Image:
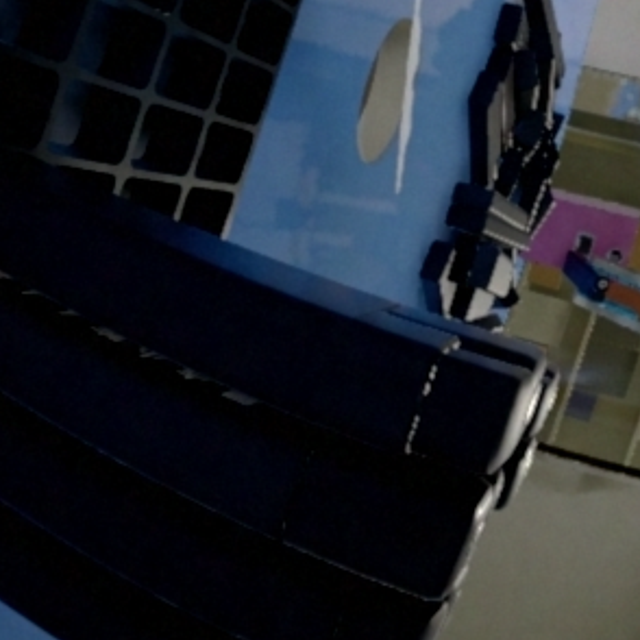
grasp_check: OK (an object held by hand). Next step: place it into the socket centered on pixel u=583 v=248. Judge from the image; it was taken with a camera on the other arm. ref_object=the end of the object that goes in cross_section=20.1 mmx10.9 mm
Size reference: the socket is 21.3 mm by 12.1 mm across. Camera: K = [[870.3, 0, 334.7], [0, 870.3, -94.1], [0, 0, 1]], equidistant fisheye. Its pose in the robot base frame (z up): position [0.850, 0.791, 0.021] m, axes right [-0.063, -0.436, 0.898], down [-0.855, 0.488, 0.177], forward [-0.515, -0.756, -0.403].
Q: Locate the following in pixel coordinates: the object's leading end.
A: (570, 262)
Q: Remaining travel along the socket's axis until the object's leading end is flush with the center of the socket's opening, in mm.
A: Can't tell exactly from nearly end-on: roughly 0 to 42 mm. A look from the side would settle it.
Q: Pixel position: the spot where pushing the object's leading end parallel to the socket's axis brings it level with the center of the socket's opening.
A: (571, 260)
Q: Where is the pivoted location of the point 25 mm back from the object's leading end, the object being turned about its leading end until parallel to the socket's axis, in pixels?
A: (566, 269)
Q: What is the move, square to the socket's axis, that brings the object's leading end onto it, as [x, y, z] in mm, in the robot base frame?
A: [9.1, -7.7, 6.1]
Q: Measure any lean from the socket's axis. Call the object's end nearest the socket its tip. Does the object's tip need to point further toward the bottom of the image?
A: Yes
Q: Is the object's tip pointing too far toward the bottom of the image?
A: No
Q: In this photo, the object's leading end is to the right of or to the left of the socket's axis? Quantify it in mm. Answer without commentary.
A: 8.9 mm left
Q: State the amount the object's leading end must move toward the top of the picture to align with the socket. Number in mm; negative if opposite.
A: 10.0
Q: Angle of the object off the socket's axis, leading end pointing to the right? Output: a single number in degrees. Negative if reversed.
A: -22
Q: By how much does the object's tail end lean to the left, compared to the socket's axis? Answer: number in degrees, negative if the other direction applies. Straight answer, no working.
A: -22
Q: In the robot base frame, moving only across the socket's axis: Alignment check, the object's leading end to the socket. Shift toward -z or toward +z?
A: +z
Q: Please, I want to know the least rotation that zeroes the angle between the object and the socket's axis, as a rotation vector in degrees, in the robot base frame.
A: [-17, 15, 2]
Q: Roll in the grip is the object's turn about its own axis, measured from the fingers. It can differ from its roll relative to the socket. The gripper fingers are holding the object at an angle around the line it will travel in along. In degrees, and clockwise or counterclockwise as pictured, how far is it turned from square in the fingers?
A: 10 degrees, counterclockwise
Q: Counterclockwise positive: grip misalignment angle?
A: +10°
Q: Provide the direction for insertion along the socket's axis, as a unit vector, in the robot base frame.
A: [-0.65, -0.76, 0.00]
